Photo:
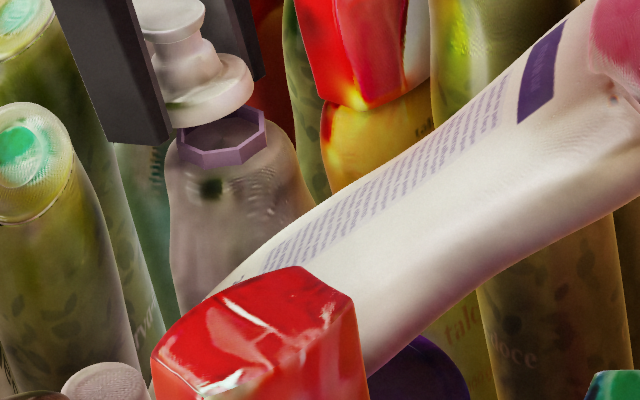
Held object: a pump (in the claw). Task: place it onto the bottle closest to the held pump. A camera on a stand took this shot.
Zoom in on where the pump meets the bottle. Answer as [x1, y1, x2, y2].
[120, 0, 340, 220]
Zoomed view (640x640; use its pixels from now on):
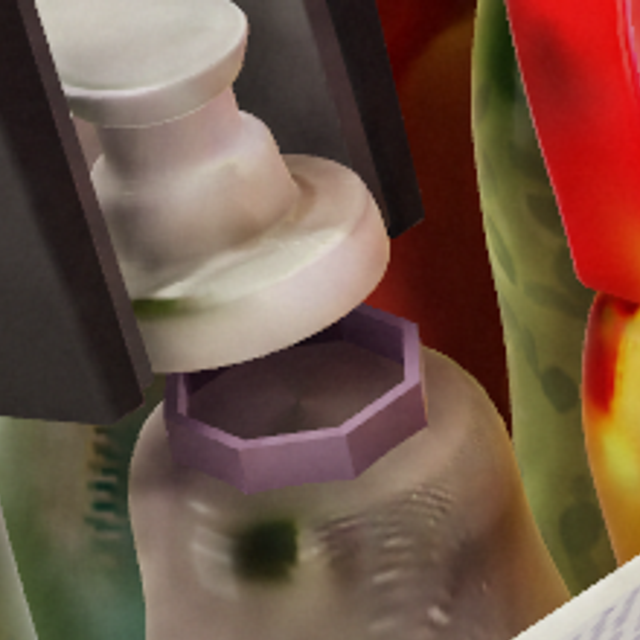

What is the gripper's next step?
Swing the pump's top 6 degrees right and 6 degrees towards the camera, pivoting on its lower end. Shift the pump 3.7 mm right and 4.7 mm towards the camera. Then push it straight on.
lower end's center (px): (234, 295)
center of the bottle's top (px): (290, 370)
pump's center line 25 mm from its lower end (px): (159, 62)
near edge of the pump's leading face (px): (246, 366)
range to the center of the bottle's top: 46.3 cm
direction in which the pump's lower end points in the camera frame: [0.24, 0.84, 0.49]
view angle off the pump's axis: 65 degrees
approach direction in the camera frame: [0.13, 0.80, 0.58]
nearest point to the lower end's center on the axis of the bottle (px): (278, 312)
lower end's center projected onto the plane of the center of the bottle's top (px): (246, 352)
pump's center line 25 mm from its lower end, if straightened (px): (187, 68)
